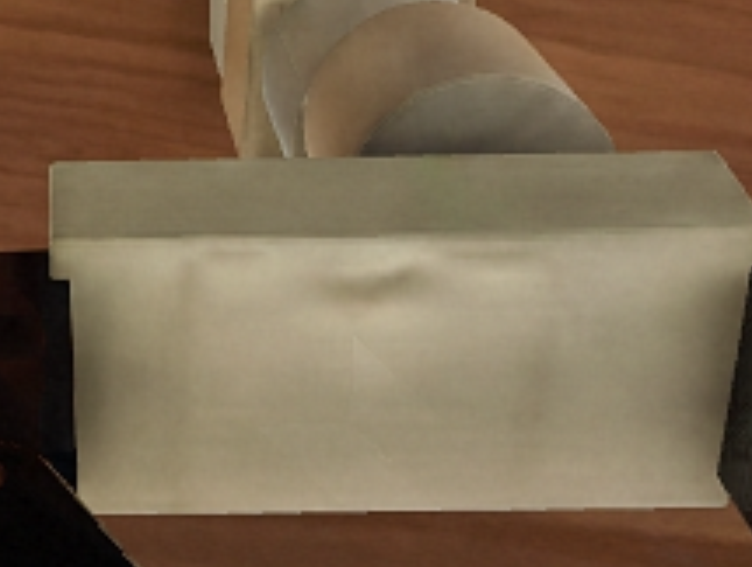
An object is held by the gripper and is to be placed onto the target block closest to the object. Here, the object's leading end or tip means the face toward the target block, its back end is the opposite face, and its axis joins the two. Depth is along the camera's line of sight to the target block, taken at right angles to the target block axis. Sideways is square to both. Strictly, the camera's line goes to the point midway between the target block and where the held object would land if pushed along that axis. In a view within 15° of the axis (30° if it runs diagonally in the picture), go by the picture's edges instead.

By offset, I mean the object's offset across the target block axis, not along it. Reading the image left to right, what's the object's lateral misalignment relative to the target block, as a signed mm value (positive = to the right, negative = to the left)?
-12.7 mm

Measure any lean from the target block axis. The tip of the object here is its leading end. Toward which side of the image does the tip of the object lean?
Right

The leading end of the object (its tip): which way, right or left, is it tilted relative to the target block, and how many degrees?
Right, 4°

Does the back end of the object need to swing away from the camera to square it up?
No
